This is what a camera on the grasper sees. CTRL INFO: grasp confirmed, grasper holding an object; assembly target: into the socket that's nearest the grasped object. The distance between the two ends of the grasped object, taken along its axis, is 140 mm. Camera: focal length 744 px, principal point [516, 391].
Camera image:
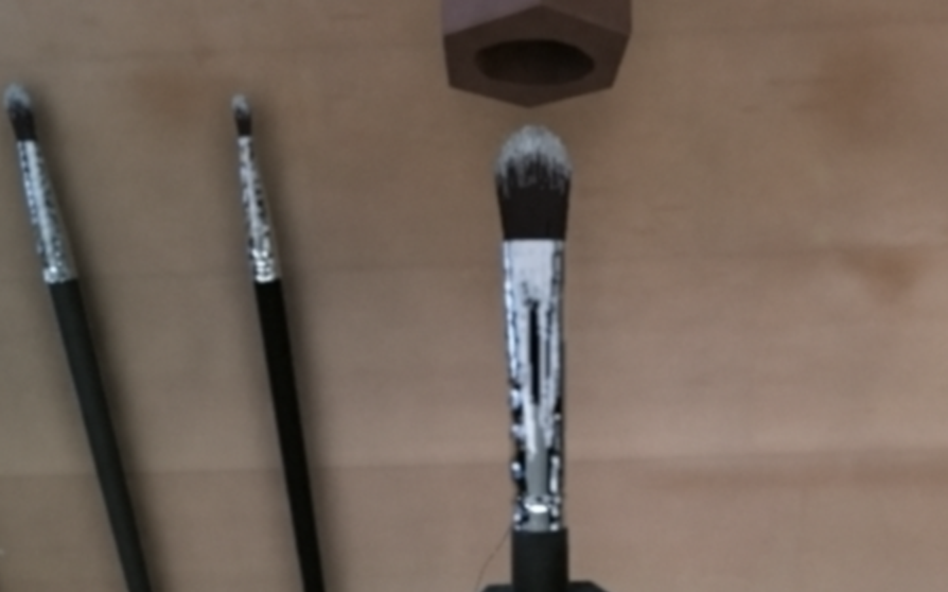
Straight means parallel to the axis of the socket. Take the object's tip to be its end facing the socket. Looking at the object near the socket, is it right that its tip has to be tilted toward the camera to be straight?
No
